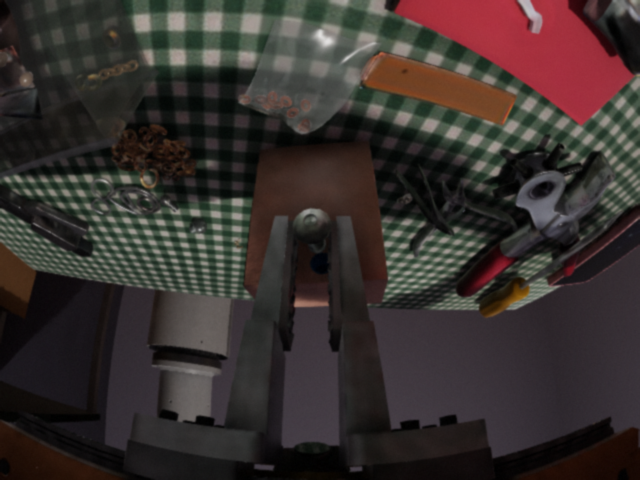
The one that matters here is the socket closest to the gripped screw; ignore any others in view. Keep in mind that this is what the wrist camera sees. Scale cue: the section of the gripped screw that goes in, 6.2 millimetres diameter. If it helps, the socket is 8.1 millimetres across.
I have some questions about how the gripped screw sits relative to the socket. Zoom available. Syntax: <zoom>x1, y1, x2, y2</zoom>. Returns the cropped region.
<zoom>280, 210, 380, 310</zoom>
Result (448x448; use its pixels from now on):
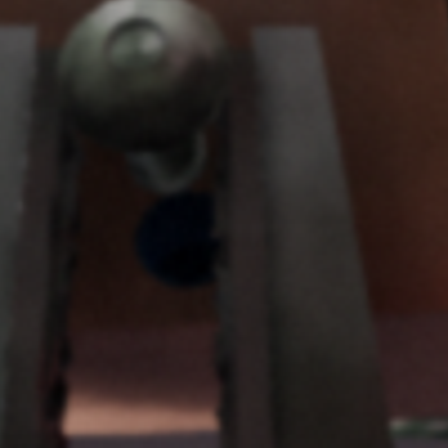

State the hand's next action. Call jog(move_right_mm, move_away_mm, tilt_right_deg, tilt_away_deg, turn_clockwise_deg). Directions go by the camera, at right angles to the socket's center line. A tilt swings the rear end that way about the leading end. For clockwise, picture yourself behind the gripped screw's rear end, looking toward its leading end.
jog(0.3, 0.1, 2, -1, 0)
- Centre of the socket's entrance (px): (188, 238)
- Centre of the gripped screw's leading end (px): (168, 158)
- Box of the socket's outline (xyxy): [142, 195, 235, 282]
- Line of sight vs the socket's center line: 25 degrees
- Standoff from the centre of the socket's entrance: 14.8 mm
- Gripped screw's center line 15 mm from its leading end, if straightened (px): (144, 52)
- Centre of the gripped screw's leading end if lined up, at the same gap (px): (171, 156)
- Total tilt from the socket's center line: 2 degrees
